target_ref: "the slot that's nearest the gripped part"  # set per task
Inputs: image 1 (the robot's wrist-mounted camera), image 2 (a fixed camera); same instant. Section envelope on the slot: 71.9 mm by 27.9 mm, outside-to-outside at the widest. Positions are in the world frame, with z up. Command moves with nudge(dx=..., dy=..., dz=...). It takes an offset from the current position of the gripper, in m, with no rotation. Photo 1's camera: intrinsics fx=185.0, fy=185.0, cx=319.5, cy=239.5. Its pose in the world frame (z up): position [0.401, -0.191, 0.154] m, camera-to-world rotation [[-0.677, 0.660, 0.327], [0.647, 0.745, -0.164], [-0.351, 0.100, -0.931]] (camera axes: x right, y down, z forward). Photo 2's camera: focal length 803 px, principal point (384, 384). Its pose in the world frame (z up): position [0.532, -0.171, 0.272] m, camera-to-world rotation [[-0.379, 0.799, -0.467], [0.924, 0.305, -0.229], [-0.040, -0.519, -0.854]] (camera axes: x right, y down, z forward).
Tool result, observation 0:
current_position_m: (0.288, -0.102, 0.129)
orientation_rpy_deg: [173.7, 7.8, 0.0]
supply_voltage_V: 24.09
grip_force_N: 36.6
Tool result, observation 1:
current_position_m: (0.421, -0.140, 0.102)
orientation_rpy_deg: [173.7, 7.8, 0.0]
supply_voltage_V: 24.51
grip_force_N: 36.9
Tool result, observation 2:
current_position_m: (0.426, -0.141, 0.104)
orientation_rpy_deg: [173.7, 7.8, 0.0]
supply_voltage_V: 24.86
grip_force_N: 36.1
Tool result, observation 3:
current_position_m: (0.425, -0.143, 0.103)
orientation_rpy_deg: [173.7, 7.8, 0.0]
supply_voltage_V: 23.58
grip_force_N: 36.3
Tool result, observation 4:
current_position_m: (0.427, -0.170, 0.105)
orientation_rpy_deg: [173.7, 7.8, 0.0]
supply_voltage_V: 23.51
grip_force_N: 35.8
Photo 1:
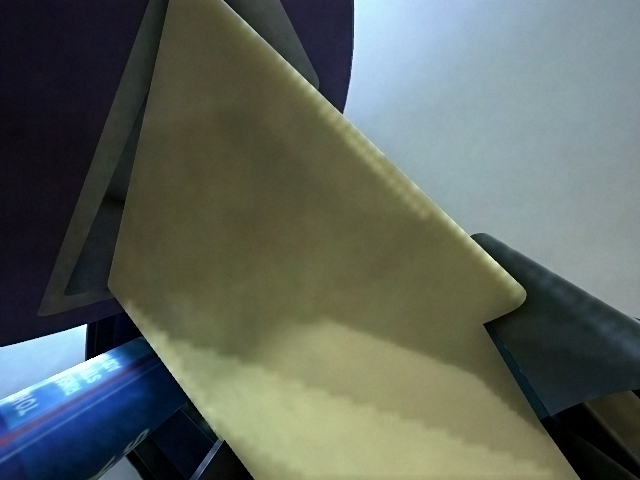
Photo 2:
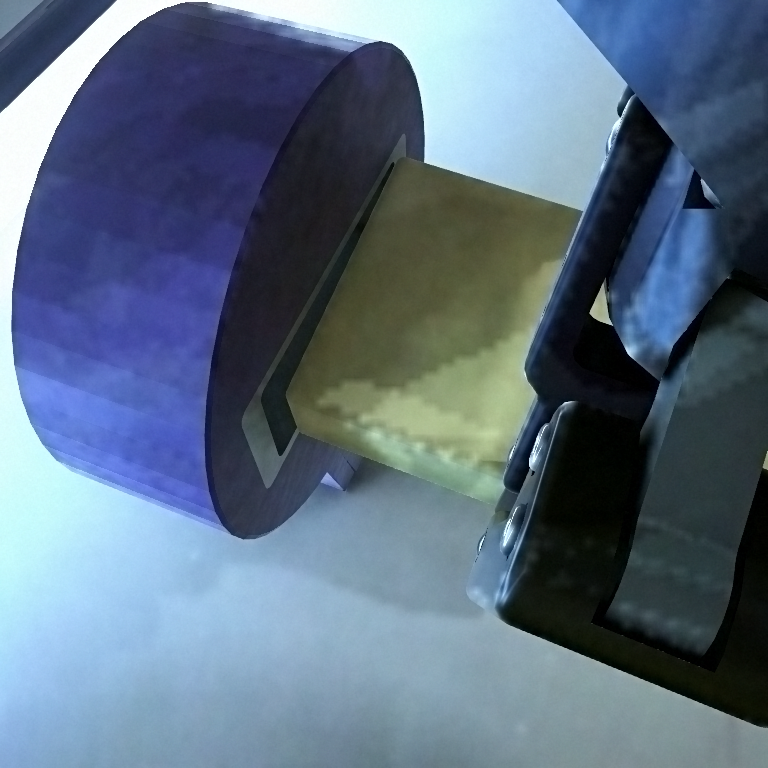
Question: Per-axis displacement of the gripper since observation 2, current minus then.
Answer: (0.001, -0.029, 0.001)

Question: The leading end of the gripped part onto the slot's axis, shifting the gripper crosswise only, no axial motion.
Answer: nudge(dx=0.003, dy=0.000, dz=-0.001)

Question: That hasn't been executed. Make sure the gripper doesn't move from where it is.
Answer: nudge(dx=0.000, dy=0.000, dz=0.000)

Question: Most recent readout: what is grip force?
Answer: 35.8 N
